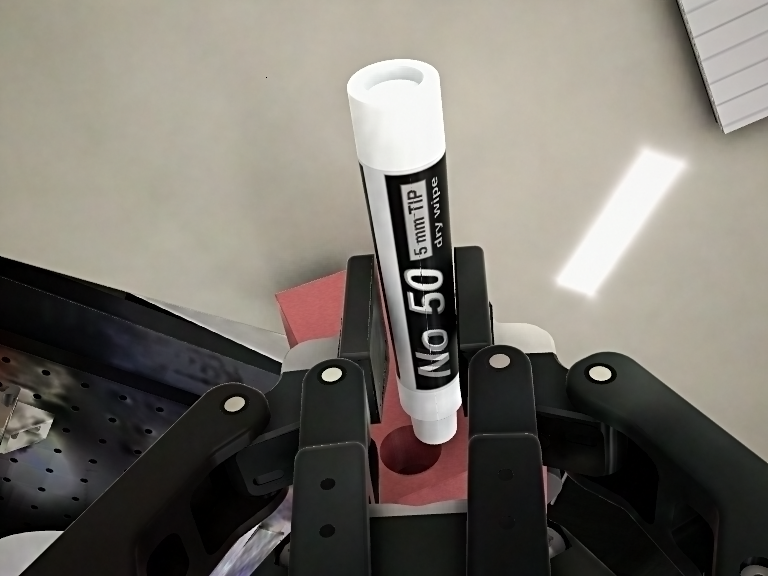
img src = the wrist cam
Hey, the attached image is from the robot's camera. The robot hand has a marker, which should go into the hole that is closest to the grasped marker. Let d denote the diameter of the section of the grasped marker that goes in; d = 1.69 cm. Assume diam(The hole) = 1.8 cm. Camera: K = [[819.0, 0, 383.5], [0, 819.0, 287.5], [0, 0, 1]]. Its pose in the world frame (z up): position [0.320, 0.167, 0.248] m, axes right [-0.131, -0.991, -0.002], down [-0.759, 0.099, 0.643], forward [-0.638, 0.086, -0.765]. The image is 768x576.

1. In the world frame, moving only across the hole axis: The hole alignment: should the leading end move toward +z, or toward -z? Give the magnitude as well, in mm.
-z, 2.3 mm
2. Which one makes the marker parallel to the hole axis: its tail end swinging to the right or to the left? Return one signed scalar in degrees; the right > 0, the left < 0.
-1
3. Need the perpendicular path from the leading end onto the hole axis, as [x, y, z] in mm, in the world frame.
[0.0, 8.1, -2.3]
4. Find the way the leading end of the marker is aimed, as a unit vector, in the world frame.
[-1.00, 0.01, -0.01]
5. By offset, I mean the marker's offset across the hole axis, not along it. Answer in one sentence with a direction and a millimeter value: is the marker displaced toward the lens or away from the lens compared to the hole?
It is displaced 3.0 mm toward the lens.
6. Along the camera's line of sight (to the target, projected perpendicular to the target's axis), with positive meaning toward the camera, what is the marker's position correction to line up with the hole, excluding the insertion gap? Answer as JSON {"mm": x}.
{"mm": -3.0}
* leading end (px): (435, 427)
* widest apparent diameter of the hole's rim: 63 px
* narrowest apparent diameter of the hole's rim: 49 px
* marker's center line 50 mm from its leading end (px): (418, 290)
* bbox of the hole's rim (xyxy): [379, 424, 441, 474]
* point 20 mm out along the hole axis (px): (402, 402)
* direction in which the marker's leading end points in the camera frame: [0.12, 0.76, 0.64]
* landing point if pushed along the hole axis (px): (438, 453)
